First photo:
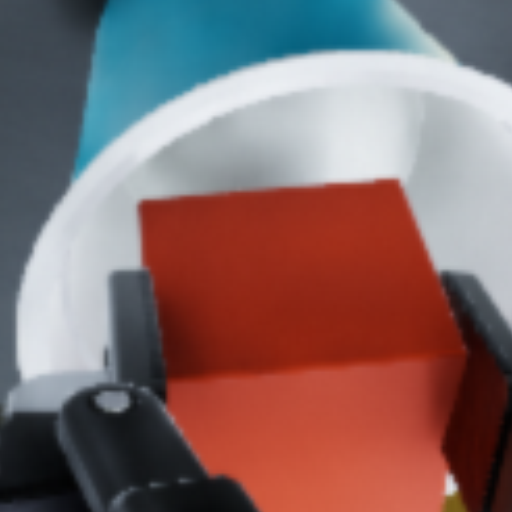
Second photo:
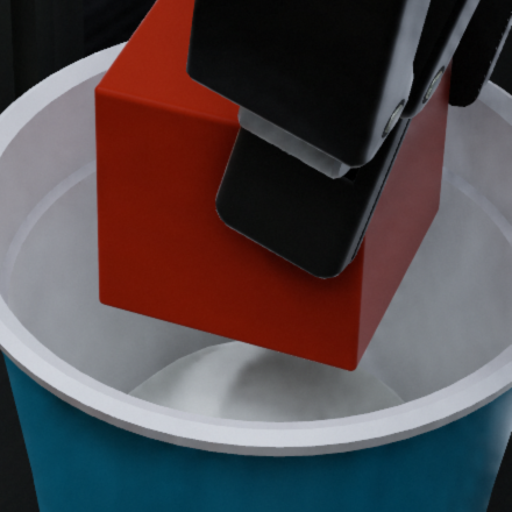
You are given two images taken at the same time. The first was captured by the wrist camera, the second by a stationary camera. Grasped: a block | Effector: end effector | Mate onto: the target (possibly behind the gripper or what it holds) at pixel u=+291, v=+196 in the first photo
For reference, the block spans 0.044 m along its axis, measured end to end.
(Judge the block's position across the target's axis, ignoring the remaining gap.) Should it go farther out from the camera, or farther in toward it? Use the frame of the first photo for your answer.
Farther in toward the camera, 1.2 mm.
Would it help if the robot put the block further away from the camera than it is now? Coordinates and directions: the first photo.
No
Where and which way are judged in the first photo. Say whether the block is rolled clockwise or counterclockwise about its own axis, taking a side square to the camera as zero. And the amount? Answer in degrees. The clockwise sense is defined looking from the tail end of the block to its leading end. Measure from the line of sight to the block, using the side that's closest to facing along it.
8.7° clockwise
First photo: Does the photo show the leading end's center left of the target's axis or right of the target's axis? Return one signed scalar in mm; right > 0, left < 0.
-8.2
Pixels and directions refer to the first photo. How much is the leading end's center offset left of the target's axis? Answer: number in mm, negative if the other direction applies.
8.2
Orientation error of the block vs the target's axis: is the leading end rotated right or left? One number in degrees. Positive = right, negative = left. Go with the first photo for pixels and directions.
1.4
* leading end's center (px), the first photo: (271, 290)
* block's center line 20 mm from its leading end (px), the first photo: (286, 367)
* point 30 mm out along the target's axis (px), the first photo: (321, 293)
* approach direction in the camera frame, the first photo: [-0.01, -0.60, 0.80]
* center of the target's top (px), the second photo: (268, 395)
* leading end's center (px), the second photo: (271, 256)
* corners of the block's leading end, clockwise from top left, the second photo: (196, 149), (440, 210), (354, 375), (97, 305)
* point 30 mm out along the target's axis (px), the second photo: (273, 263)
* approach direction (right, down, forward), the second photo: [0.03, 0.73, 0.69]
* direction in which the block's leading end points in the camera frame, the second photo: [0.02, 0.74, 0.67]
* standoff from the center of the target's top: 24.1 mm
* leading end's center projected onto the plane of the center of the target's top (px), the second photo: (267, 361)
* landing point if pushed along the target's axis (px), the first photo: (251, 213)
